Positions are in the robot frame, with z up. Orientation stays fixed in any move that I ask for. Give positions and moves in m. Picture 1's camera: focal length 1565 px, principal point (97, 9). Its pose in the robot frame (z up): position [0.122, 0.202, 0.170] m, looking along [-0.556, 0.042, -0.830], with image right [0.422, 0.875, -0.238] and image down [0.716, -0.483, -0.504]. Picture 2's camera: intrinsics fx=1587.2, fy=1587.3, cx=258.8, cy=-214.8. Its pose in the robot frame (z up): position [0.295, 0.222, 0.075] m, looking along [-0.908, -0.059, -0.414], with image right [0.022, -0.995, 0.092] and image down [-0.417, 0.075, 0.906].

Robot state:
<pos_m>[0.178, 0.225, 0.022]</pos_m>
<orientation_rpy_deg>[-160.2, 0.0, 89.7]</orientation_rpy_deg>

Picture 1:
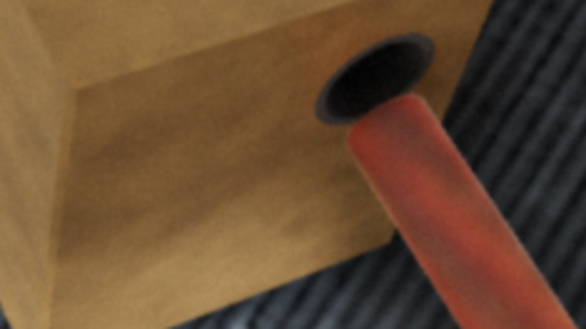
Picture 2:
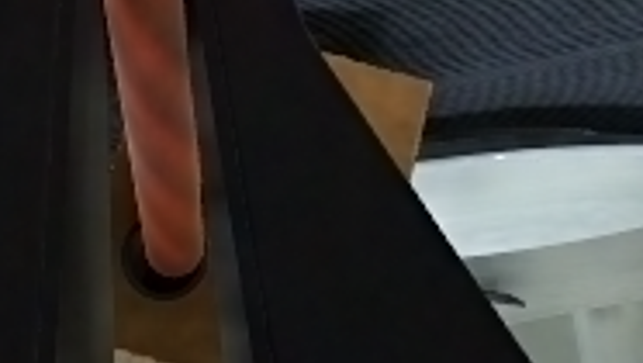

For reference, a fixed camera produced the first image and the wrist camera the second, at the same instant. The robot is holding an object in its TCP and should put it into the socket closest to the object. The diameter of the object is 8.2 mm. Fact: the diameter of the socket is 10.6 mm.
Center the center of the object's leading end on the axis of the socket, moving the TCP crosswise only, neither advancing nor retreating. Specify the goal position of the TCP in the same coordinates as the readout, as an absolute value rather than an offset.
[0.178, 0.227, 0.022]
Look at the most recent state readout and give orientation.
[-160.2, 0.0, 89.7]
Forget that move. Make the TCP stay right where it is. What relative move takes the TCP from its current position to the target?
[0.000, 0.000, 0.000]
